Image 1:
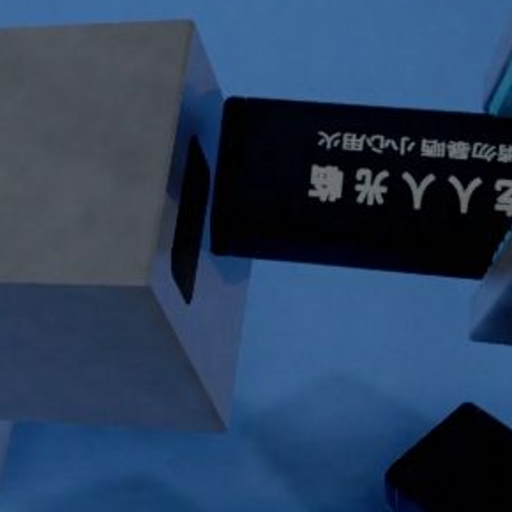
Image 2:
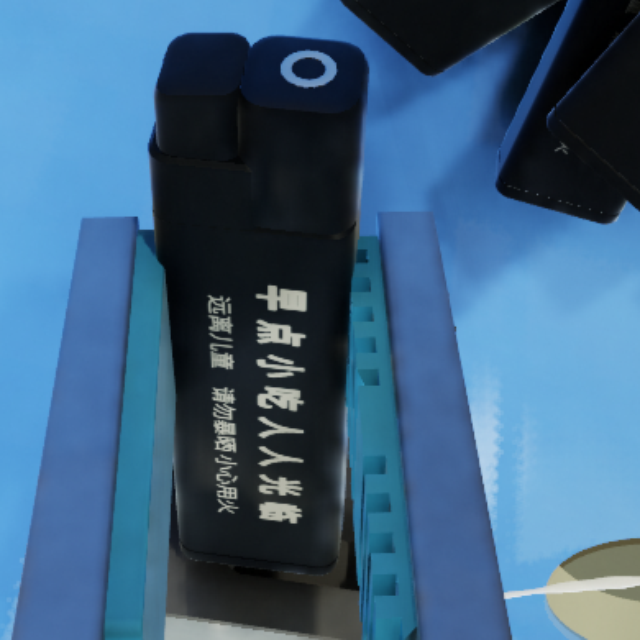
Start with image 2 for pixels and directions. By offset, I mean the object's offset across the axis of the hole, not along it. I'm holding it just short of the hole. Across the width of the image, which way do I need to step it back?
To the right.
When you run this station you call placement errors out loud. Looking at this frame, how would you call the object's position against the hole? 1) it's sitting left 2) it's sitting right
1
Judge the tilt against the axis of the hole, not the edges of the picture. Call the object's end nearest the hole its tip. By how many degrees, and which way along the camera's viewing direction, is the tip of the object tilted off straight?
12.3° toward the camera
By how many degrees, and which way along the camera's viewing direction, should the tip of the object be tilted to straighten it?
12.3° away from the camera
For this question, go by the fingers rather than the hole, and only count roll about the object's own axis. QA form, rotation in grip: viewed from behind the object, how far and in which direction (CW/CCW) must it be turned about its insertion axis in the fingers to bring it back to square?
9.3° CCW
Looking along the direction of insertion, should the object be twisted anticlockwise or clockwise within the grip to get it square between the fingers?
anticlockwise
